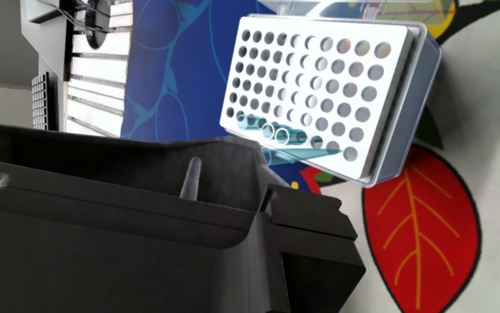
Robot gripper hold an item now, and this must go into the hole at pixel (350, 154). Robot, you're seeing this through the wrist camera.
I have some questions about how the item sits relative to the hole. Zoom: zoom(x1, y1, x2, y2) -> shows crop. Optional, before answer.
zoom(290, 100, 390, 200)
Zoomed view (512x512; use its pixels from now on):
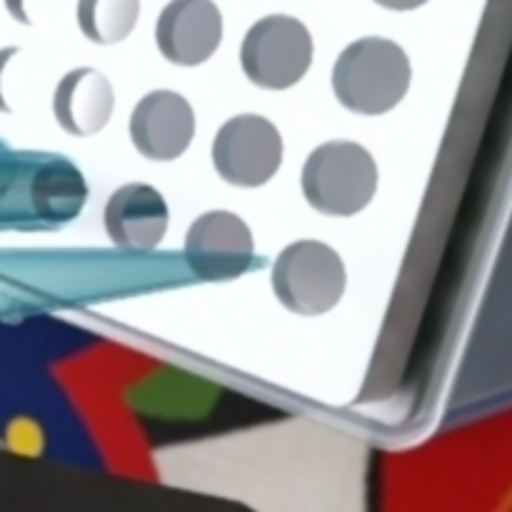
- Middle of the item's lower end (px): (266, 261)
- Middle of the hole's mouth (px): (308, 277)
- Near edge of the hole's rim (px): (346, 275)
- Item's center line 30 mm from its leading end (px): (58, 278)
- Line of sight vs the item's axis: 37.7 degrees
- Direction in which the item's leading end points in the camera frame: [0.81, -0.06, 0.58]
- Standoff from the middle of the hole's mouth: 2.6 mm
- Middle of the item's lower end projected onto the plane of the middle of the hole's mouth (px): (277, 260)
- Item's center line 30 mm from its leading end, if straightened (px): (115, 268)
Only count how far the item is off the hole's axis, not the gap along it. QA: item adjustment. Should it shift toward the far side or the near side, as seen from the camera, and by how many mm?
Near side, 3.3 mm
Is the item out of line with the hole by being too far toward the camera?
No
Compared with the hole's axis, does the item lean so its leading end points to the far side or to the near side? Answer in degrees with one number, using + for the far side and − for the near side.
-12.2
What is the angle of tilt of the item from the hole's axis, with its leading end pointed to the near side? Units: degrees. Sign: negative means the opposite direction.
+12.2
